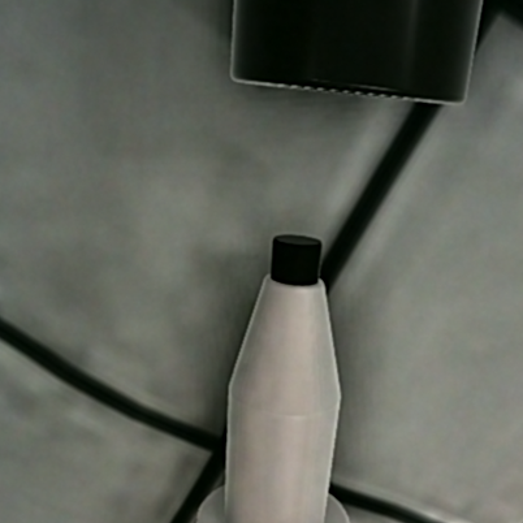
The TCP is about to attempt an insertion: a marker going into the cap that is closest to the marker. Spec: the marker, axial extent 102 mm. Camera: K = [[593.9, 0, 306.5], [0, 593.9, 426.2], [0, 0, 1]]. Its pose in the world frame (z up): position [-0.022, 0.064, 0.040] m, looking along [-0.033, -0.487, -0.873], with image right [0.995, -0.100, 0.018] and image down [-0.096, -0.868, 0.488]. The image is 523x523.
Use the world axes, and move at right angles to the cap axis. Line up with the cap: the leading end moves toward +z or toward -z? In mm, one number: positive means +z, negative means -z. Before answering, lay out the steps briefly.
Move to the right ≈ 2.6 mm, along [0.98, -0.19, 0.05]
Move away from the viewer ≈ -1.7 mm, along [0.05, -0.01, -1.00]
z: 2.6 × 0.05 + -1.7 × -1.0 = 1.8 mm
Final answer: 1.8

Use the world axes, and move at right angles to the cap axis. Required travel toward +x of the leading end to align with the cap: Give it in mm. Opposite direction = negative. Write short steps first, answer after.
Move to the right ≈ 2.6 mm, along [0.98, -0.19, 0.05]
Move away from the viewer ≈ -1.7 mm, along [0.05, -0.01, -1.00]
x: 2.6 × 0.98 + -1.7 × 0.05 = 2.5 mm
Final answer: 2.5

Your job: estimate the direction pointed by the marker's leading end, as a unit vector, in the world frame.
[0.19, 0.98, -0.01]

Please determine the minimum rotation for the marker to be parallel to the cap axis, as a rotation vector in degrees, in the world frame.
[1, 0, 0]

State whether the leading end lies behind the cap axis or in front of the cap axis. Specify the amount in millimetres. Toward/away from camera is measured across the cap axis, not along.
Can't tell exactly from this view: somewhere between 8.0 mm in front and 5.0 mm behind. A closer look or another angle would help.

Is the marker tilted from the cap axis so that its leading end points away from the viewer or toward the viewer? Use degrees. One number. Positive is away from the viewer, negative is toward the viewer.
1

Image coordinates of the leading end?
x=297, y=239

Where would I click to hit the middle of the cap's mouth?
x=347, y=93

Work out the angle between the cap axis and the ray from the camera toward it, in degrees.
89°

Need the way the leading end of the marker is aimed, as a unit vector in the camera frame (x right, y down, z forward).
[0.09, -0.88, -0.47]

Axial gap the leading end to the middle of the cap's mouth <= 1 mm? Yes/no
No

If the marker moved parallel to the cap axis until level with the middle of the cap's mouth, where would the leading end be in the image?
x=310, y=89

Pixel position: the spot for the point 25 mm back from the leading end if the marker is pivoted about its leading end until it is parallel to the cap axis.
x=276, y=496

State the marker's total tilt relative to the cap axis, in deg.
1°
